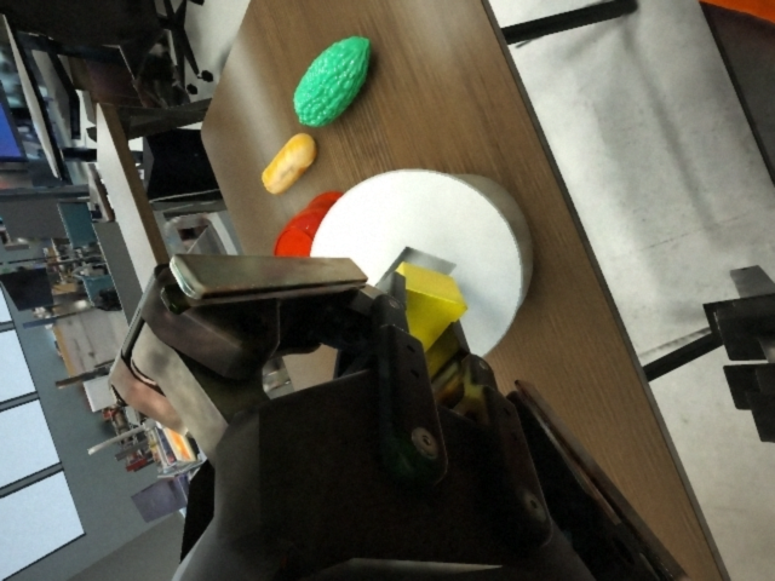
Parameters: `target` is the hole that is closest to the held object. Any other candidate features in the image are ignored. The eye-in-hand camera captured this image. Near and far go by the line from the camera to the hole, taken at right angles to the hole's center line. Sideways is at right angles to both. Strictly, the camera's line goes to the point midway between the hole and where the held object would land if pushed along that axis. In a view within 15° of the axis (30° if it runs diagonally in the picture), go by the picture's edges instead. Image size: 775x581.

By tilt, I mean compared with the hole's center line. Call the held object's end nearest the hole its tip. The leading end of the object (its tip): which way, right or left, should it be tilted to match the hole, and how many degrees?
Right, 12°
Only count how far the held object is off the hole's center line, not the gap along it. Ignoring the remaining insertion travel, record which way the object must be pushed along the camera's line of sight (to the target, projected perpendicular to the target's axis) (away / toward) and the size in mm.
Toward, 3.9 mm
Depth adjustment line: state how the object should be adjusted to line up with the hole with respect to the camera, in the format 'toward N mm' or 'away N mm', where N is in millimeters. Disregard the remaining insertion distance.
toward 3.9 mm
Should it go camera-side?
Yes.
